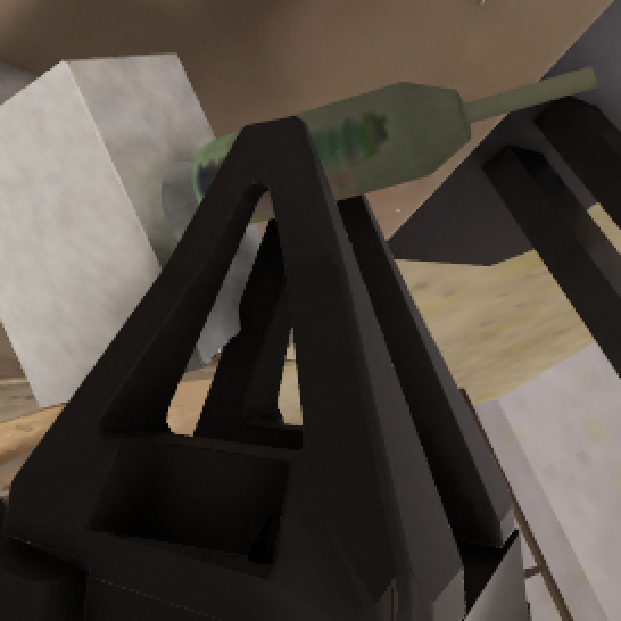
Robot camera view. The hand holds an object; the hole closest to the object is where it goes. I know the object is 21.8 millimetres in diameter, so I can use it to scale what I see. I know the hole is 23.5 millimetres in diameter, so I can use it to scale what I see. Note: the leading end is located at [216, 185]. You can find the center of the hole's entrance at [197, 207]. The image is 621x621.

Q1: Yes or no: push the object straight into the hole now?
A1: No. Swing the object's tail end 7 deg toward the top of the picture and 3 deg to the near side, pivoting on its leading end. Move the object 3 mm toward the bottom of the picture and 3 mm to the near side. Then guide it straight in.
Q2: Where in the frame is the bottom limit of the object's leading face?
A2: [229, 226]
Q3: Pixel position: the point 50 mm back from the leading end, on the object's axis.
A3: [417, 127]
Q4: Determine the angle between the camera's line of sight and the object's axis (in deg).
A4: 57 deg
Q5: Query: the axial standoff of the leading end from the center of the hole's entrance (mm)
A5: 5 mm
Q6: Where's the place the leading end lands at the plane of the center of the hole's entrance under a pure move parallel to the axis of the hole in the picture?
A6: [200, 193]
